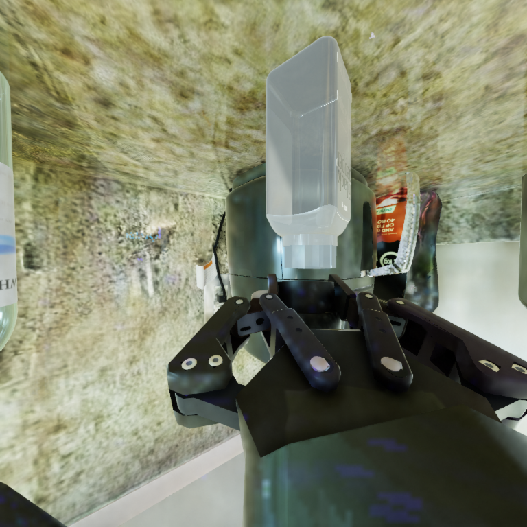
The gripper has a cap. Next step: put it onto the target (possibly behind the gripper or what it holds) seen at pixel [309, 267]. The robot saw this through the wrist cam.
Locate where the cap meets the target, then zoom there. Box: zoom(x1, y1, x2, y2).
zoom(250, 240, 370, 360)
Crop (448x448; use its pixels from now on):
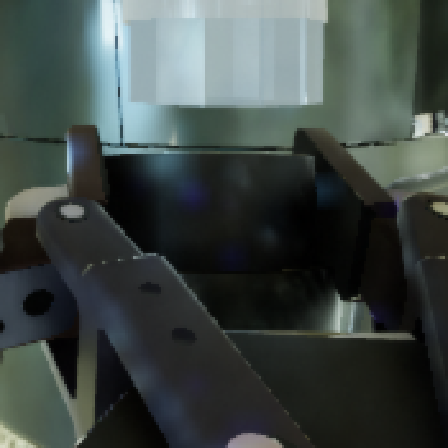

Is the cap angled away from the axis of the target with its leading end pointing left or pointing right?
Left

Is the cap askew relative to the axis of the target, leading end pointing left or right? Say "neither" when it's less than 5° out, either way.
neither

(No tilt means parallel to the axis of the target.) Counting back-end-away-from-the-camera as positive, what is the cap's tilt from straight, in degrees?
-10 degrees

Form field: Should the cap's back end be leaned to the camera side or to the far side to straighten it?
The back end should be leaned 10° to the far side.

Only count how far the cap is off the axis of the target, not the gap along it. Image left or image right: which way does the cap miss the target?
Image left

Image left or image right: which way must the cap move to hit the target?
Image right
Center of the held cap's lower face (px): [201, 156]
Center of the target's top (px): [221, 101]
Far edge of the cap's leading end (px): [203, 161]
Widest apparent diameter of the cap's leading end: 217 px
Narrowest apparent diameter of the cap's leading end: 12 px
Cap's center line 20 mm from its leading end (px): [204, 249]
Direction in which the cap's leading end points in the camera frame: [0.00, -0.99, 0.15]

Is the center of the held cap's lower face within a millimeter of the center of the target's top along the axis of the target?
No
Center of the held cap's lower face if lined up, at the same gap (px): [220, 156]
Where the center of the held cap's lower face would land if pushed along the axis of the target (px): [201, 101]
